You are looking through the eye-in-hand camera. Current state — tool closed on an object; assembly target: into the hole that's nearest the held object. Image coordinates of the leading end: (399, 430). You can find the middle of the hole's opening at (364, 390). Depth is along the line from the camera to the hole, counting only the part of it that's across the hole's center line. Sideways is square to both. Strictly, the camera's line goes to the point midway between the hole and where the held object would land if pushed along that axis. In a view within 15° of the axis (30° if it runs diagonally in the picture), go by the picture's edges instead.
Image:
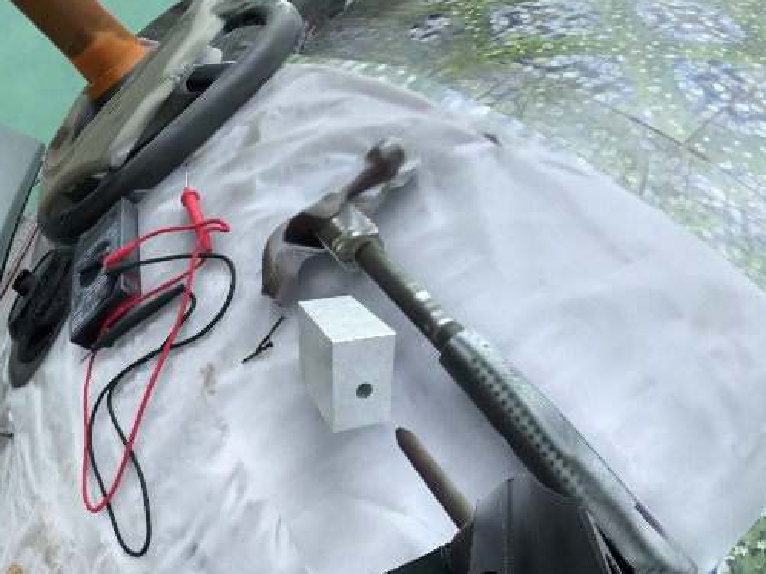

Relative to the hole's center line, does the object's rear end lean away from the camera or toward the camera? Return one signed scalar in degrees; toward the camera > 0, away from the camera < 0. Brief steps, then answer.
Leading end at (399, 430)
30 mm back along its center line: (441, 487)
If it were straight, that would be at (449, 490)
The difference has a component of 7.2 px toward the camera
At about 2.26 px/mm, that's 7.2 / 2.26 = 3.2 mm
Its rear end leans asin(3.2 / 30) = 6° that way, so its leading end points away from the camera
Final answer: +6
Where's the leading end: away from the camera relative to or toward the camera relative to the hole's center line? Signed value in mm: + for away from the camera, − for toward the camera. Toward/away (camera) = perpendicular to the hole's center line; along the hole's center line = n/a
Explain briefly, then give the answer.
Leading end at (399, 430), hole at (364, 390)
Gap along the axis ≈ 32.7 mm
Pushed straight in, it lands at (359, 383)
Its miss has a component of 8.2 px toward the camera
Scale that way ≈ 2.17 px/mm
Offset = 8.2 / 2.17 = 3.8 mm
Final answer: -3.8
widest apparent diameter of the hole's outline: 18 px
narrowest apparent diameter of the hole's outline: 14 px
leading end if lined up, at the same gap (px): (404, 438)
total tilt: 6°
